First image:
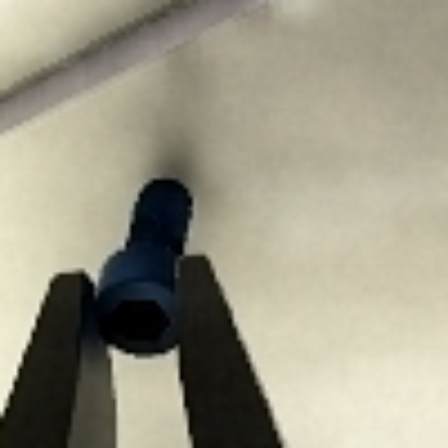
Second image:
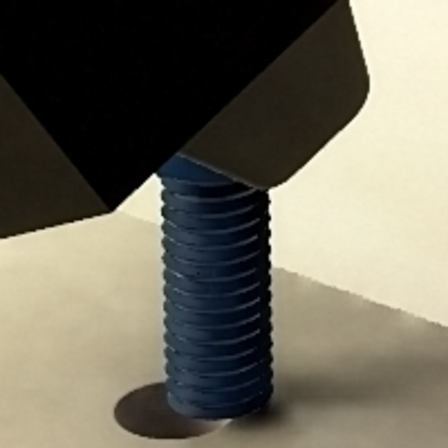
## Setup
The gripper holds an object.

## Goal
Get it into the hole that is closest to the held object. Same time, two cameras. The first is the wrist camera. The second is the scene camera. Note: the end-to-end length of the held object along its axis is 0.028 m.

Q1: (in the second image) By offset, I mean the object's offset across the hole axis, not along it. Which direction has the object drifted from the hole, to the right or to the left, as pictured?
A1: It has drifted to the right.
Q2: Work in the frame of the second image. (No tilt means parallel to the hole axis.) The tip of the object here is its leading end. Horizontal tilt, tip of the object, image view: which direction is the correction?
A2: Right
